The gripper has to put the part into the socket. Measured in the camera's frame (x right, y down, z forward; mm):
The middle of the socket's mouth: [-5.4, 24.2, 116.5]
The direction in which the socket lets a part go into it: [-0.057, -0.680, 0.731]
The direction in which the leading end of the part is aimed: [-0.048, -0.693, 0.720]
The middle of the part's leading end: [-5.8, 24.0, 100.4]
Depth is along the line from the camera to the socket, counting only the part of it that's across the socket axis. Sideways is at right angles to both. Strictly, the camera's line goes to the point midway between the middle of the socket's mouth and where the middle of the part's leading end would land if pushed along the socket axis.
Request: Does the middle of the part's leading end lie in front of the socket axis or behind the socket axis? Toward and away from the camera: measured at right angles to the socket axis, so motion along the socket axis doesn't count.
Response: In front
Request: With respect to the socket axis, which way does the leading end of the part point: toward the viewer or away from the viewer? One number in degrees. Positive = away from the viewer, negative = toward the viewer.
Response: -1
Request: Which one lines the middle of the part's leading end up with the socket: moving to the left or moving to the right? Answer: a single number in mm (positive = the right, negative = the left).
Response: 1.3
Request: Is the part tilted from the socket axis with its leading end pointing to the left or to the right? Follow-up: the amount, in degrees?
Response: Right, 1°
